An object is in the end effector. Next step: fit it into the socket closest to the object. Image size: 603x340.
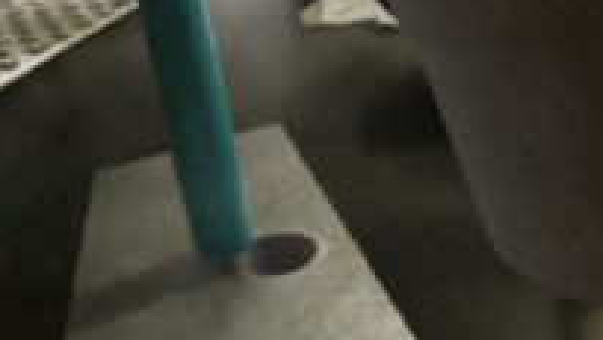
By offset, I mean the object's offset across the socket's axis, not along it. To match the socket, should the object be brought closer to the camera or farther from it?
Closer
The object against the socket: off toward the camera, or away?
away
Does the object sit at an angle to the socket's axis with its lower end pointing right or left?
left
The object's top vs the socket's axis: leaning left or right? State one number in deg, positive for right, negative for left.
4.6
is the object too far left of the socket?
yes
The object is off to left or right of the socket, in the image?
Left
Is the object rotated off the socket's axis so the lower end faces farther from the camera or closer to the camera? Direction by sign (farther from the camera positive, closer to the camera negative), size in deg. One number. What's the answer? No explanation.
4.1
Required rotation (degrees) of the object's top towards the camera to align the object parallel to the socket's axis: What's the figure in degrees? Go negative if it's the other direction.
-4.1
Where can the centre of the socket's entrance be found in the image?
[277, 253]
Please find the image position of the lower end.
[224, 245]
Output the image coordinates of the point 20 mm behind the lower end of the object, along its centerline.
[187, 77]
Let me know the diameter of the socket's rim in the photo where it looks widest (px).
81 px
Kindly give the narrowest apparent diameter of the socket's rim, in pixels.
42 px
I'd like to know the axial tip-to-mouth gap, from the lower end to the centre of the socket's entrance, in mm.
1.3 mm
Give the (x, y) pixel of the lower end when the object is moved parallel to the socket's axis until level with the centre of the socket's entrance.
[227, 256]
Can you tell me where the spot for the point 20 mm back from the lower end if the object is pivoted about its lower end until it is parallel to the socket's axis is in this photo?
[171, 77]
